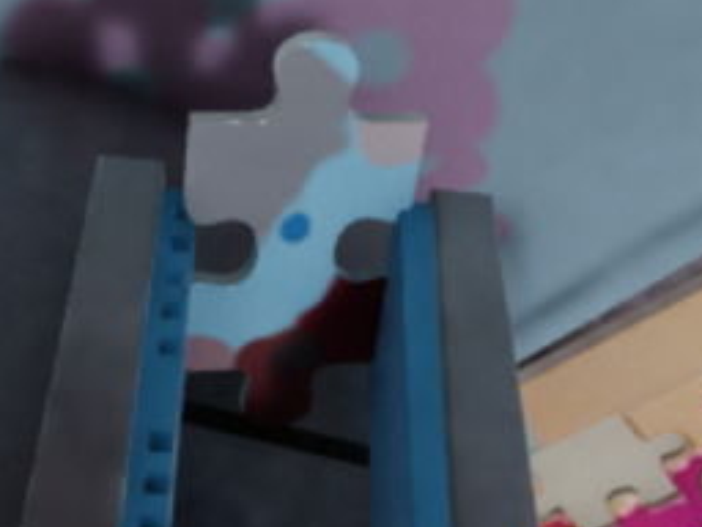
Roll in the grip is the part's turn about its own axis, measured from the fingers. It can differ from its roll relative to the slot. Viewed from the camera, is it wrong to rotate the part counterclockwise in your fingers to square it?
Yes
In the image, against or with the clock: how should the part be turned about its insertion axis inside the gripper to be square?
with the clock
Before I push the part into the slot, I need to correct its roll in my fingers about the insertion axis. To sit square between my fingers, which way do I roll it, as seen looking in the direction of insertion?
Clockwise
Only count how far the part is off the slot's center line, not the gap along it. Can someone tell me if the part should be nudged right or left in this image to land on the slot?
It should be nudged right.
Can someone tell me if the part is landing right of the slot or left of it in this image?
It's landing left of it.
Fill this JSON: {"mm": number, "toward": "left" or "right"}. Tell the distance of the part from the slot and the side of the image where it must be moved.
{"mm": 1.1, "toward": "right"}
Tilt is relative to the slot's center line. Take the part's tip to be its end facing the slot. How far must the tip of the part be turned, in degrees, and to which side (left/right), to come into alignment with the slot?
13.7 degrees, left
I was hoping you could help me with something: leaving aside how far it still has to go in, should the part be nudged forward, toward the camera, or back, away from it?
back
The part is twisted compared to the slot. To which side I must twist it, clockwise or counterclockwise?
Clockwise
